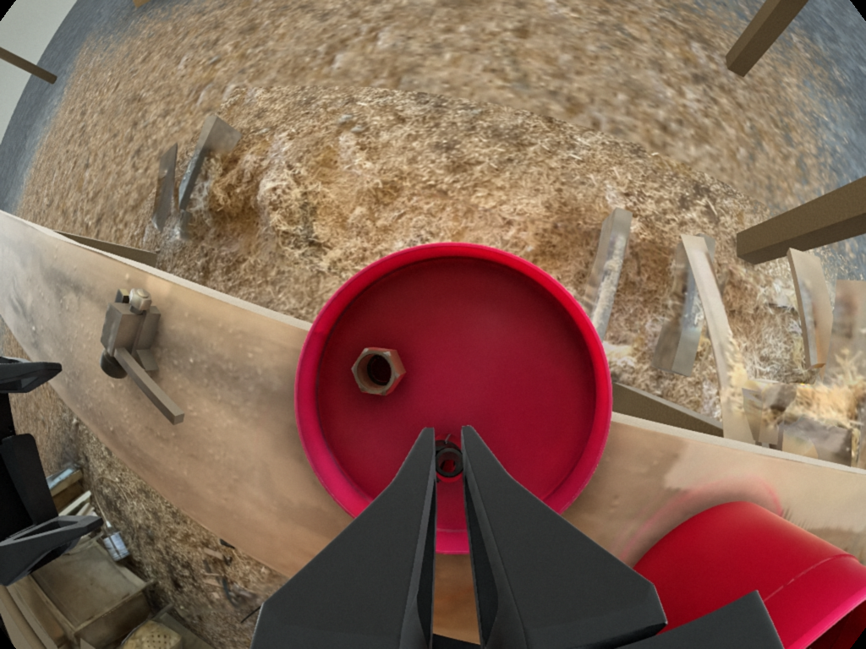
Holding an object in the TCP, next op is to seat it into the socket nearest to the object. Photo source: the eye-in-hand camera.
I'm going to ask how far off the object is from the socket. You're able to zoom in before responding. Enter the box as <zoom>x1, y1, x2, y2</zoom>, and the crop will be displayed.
<zoom>380, 420, 480, 520</zoom>
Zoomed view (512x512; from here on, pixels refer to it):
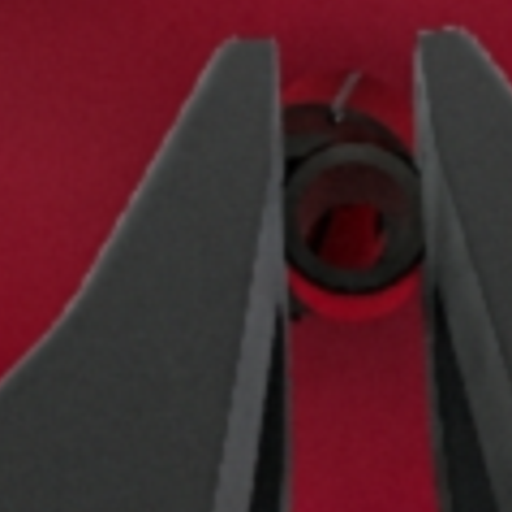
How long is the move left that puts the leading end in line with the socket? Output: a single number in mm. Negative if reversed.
3.3
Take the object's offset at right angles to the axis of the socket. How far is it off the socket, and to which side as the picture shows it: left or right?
3.3 mm to the right
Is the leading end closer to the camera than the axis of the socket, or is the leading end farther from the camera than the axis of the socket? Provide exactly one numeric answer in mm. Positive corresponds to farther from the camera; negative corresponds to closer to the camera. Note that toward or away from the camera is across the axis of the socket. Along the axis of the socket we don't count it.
-1.2
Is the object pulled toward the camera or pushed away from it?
pulled
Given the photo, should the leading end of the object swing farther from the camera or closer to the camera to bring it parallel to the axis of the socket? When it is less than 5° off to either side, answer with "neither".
closer
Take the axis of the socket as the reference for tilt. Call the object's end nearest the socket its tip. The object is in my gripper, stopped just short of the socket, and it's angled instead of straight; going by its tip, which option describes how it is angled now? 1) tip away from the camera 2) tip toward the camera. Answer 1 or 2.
1
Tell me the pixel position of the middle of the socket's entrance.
(311, 225)
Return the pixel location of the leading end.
(353, 250)
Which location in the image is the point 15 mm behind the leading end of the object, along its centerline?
(354, 215)
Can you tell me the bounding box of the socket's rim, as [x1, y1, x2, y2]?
[238, 156, 384, 292]
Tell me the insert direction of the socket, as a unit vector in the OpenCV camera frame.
[0.16, 0.02, 0.99]
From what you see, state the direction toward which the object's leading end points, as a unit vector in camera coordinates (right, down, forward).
[0.04, 0.51, 0.86]
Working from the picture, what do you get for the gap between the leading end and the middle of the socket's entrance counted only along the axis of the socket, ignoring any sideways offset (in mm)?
4.7 mm
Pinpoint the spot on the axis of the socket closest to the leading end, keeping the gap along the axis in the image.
(300, 249)
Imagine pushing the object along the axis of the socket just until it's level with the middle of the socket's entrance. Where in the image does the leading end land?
(361, 226)
